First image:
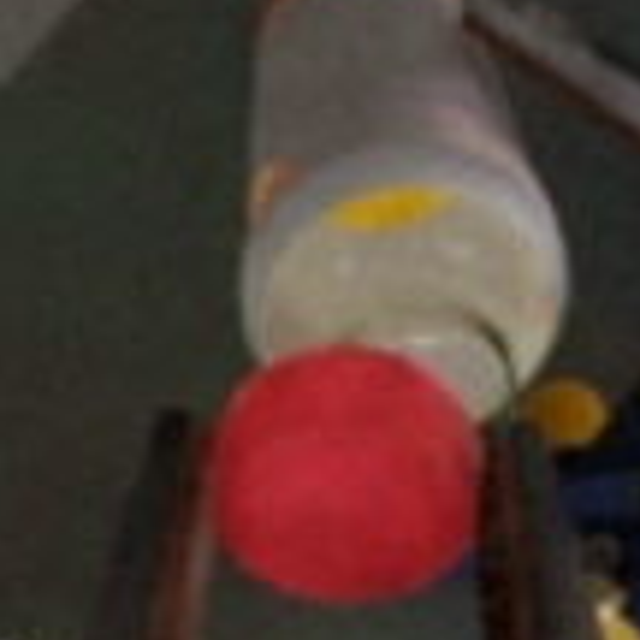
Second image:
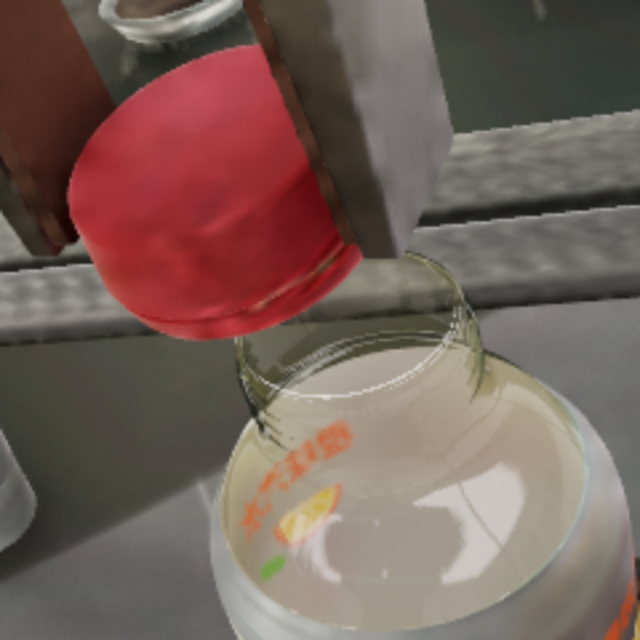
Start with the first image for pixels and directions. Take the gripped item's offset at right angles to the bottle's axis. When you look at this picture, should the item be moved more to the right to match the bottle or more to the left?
right
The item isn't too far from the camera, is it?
No, it isn't.
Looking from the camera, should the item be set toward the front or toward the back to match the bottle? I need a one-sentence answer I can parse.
It should be set toward the back.
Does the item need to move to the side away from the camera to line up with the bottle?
Yes
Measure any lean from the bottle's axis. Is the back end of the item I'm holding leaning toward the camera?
No.
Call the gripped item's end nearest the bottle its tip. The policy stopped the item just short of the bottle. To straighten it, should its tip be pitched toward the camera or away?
Its tip should be pitched away from the camera.
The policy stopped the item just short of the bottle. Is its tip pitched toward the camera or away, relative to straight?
Its tip is pitched toward the camera.
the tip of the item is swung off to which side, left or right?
right
